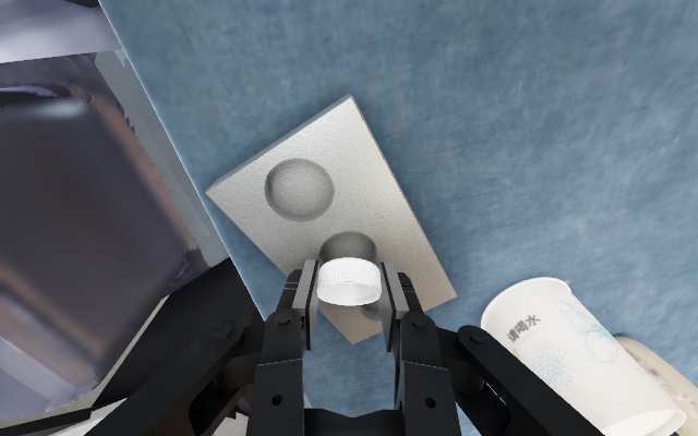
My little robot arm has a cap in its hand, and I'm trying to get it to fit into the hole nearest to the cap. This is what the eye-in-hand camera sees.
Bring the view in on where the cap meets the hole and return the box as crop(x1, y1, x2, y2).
crop(300, 200, 410, 310)
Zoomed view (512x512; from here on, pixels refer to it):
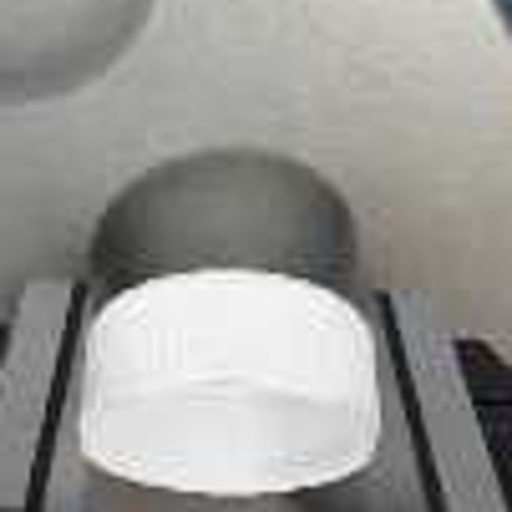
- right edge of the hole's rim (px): (359, 242)
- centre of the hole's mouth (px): (224, 263)
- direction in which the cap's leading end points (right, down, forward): [0.01, -0.80, 0.60]
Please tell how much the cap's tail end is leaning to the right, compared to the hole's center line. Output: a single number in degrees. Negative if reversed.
-8
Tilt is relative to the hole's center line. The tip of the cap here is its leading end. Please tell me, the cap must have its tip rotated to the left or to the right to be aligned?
To the left.
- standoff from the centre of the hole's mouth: 1.2 cm
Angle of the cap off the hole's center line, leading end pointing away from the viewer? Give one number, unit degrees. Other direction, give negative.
-24
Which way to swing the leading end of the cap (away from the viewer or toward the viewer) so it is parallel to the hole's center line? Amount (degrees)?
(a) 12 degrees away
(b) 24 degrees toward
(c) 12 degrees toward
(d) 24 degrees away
d
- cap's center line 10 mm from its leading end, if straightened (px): (239, 390)
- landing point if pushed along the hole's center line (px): (220, 262)
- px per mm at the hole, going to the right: 8.2
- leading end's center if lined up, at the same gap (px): (234, 328)
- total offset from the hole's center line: 0.0 cm
